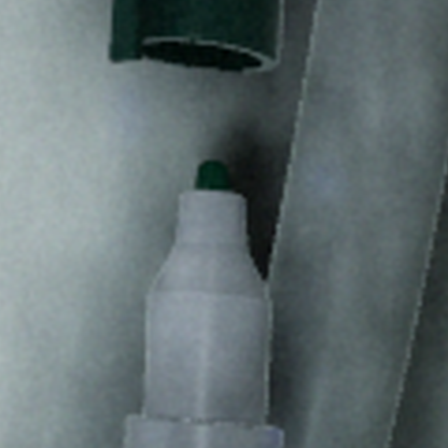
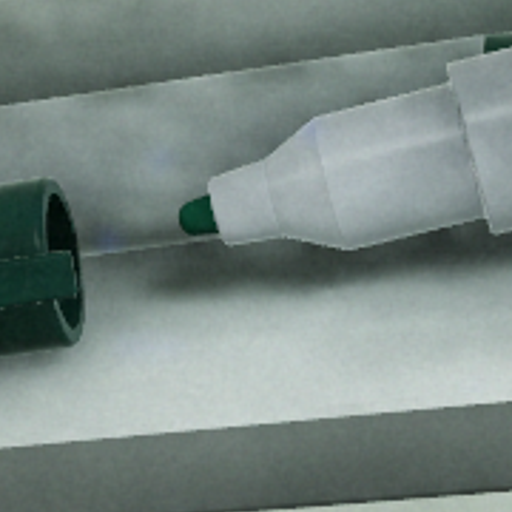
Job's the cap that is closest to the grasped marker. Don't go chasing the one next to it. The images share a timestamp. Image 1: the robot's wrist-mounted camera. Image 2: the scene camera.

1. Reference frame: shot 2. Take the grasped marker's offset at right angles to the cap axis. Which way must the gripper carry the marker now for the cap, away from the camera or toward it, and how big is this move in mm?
Toward the camera, 1 mm.
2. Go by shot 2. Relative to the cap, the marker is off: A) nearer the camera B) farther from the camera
B
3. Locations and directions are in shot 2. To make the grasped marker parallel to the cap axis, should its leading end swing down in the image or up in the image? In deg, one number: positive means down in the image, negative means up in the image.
-5
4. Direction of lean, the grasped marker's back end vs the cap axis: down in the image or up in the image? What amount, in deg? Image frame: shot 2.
up, 5°
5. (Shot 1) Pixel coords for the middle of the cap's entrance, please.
[199, 55]
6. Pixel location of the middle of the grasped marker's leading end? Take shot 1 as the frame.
[213, 160]
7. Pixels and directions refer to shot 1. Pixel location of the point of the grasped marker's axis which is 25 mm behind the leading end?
[206, 377]
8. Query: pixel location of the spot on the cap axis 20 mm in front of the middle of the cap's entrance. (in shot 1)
[186, 224]
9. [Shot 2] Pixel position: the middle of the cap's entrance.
[64, 260]
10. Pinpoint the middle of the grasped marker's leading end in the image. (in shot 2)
[179, 221]
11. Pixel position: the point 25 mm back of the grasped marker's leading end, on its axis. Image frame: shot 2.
[419, 161]
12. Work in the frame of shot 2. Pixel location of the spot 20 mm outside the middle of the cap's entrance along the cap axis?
[256, 230]
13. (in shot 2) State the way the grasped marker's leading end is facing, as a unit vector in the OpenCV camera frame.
[-0.95, 0.26, 0.15]
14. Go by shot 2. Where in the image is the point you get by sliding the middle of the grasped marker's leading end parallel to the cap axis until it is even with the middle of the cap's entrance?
[63, 240]
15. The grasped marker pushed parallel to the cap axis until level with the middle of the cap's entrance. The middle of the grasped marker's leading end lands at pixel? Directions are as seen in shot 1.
[221, 57]
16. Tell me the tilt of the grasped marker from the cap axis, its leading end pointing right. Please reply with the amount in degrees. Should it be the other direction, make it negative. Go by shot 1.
-3
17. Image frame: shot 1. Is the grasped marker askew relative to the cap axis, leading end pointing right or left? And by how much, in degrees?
left, 3°
